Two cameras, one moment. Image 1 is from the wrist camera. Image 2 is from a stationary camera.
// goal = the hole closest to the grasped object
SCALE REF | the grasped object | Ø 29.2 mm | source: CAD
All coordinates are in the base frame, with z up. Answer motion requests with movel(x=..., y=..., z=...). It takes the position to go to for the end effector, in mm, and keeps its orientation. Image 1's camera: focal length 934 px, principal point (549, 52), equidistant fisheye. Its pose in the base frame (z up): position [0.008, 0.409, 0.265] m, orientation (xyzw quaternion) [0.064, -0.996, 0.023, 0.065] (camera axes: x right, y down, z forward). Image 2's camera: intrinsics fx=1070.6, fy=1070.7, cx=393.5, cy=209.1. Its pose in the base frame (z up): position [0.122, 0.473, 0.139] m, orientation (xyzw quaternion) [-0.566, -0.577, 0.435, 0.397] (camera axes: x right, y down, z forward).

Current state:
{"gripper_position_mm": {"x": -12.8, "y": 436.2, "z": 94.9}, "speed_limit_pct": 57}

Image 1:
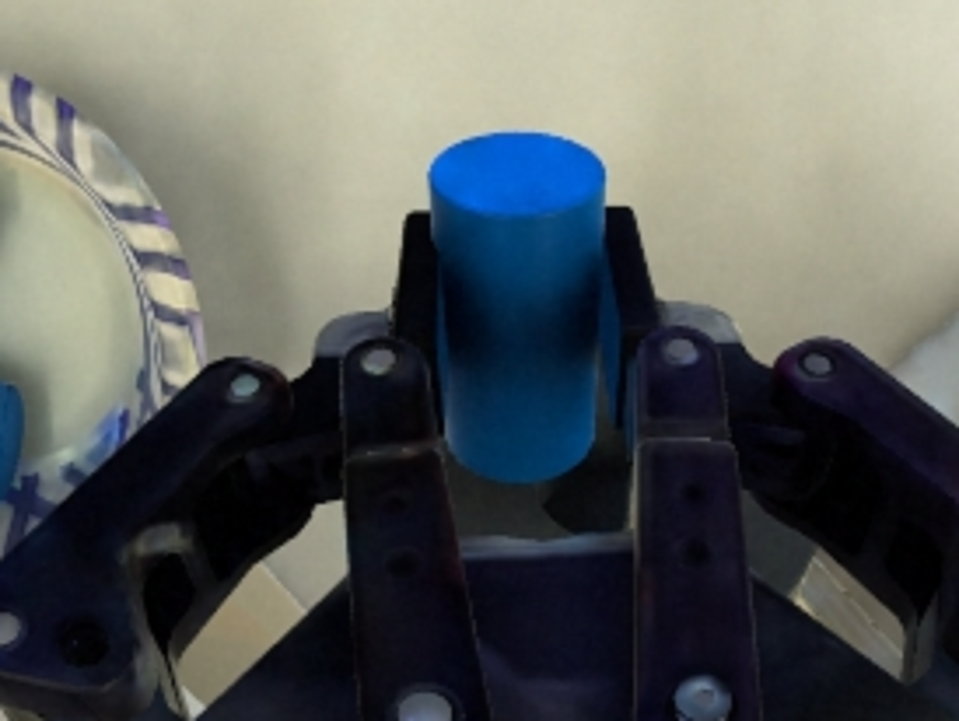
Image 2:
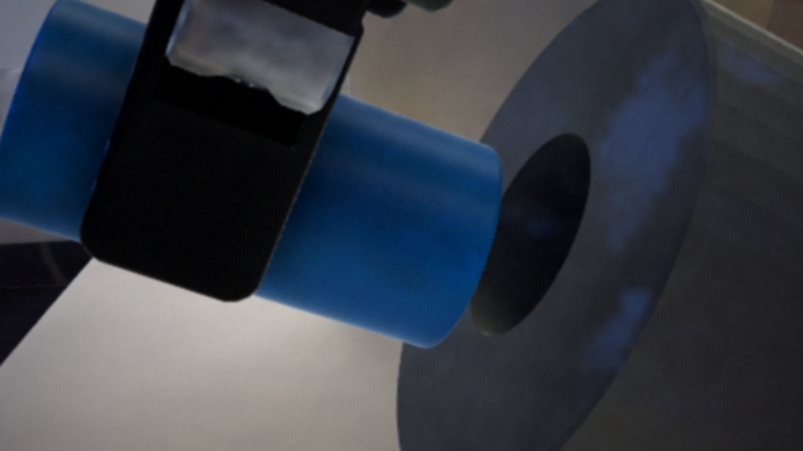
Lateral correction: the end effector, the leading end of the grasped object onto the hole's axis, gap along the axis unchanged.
movel(x=-32.5, y=433.4, z=96.9)
